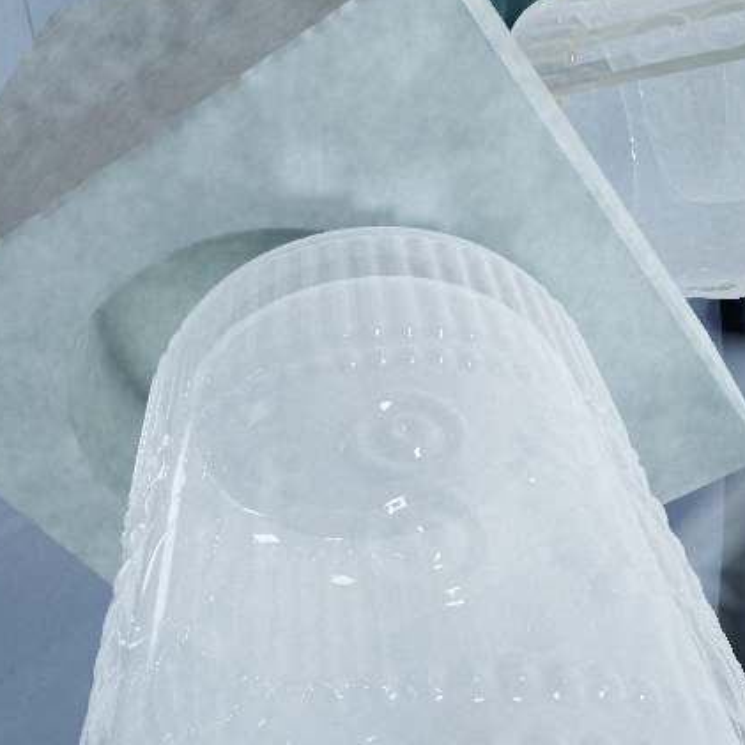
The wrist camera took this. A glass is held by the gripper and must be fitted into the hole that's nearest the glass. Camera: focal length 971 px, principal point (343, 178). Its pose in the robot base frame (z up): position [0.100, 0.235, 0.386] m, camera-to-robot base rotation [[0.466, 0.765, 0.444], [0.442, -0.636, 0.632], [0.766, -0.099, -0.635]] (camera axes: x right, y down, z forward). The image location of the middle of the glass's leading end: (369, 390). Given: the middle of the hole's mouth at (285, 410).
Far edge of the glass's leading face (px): (367, 526)
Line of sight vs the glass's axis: 44°
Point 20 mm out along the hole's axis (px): (282, 501)
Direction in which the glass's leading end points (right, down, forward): [-0.06, -0.52, 0.85]
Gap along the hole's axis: 1.7 mm
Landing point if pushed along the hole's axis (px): (369, 383)
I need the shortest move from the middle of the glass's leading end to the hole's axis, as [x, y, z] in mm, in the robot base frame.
[-1.7, -8.0, -13.0]
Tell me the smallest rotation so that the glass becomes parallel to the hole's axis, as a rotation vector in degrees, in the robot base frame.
[1, -1, -2]
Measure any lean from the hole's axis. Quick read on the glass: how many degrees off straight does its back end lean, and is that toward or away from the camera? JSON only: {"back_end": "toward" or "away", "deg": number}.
{"back_end": "away", "deg": 2}
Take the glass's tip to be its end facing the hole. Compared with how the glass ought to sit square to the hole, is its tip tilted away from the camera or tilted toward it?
Toward it
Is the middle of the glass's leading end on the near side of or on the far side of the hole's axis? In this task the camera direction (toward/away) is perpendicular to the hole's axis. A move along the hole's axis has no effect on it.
Near side
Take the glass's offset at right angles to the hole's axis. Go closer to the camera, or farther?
Farther.
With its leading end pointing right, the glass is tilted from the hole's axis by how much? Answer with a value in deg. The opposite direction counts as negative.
-2
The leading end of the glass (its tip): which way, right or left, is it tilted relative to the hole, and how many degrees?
Left, 2°
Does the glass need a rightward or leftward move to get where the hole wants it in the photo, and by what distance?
Leftward, 14.3 mm
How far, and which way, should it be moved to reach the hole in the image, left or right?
14.3 mm left
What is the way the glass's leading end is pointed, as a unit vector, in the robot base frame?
[-0.04, 0.84, -0.54]
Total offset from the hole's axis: 15.4 mm
